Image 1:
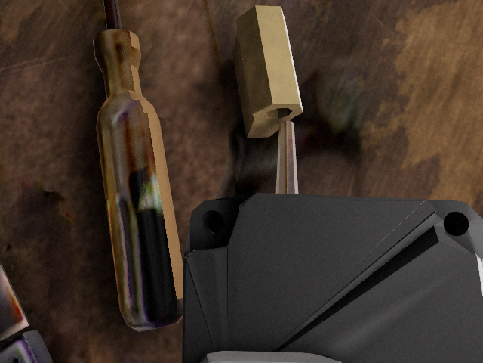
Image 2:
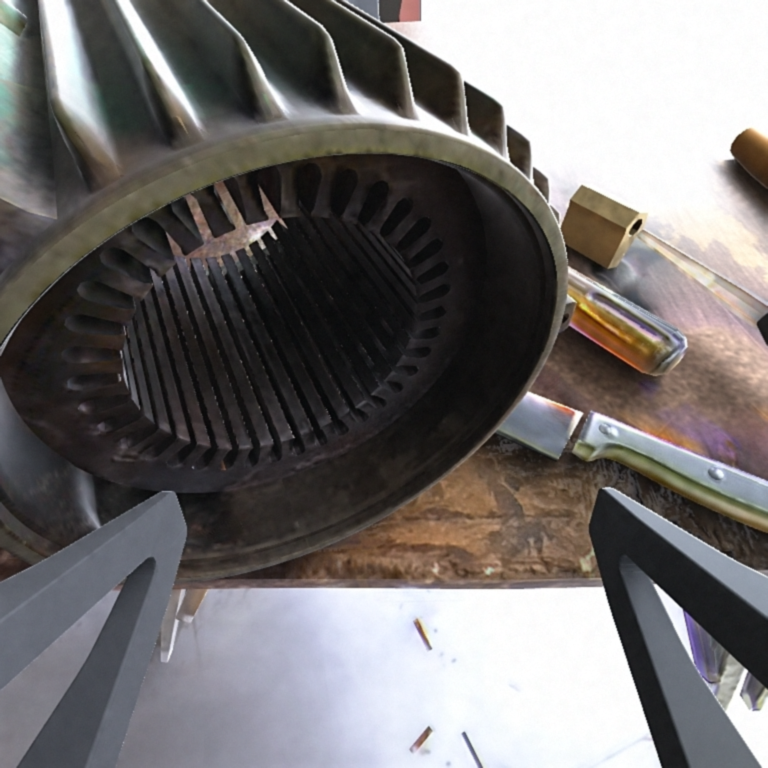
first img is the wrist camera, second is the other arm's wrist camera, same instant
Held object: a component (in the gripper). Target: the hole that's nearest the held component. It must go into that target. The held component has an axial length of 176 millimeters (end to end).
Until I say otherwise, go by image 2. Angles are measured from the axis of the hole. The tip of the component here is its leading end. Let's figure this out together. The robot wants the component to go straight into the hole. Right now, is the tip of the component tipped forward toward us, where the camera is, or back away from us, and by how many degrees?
Back away from us, 8 degrees.
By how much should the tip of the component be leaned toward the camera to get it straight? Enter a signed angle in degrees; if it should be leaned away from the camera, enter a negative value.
8°
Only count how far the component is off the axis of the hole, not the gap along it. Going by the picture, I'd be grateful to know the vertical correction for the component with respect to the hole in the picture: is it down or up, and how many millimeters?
Up, 1.3 mm
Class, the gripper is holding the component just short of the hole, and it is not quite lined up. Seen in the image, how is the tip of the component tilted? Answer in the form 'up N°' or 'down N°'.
up 6°
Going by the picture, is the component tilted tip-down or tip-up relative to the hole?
tip-up
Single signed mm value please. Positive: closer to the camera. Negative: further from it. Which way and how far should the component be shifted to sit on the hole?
4.4
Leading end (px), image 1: (286, 123)
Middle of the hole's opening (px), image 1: (278, 113)
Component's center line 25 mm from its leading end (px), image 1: (286, 182)
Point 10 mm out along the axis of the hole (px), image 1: (282, 136)
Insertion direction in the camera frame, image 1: [-0.15, -0.96, 0.23]
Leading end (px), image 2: (641, 233)
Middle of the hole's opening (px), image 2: (635, 227)
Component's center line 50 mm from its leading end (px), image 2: (707, 278)
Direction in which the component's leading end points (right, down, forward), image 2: [-0.43, -0.70, 0.58]
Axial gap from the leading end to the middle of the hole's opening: 3.4 mm
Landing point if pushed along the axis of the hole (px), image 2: (636, 230)
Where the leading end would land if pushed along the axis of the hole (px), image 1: (285, 115)
